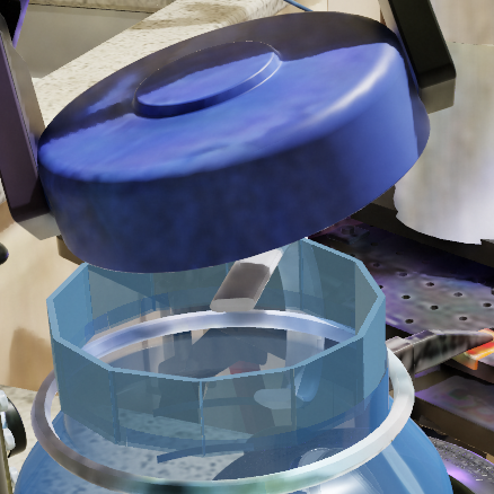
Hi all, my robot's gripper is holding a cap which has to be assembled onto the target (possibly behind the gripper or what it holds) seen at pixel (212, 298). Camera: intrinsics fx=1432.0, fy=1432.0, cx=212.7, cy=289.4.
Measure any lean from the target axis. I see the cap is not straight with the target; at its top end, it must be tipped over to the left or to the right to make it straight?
It must be tipped to the right.
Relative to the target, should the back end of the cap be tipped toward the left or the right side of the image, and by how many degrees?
Toward the right side, 15 degrees
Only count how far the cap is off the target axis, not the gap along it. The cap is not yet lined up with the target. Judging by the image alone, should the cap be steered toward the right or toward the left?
Toward the left
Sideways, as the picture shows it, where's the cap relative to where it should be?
Too far right
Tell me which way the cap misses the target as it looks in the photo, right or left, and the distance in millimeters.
Right, 7.5 millimeters
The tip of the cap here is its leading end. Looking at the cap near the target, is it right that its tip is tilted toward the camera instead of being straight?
No
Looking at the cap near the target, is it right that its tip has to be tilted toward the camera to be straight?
Yes
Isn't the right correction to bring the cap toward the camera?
Yes
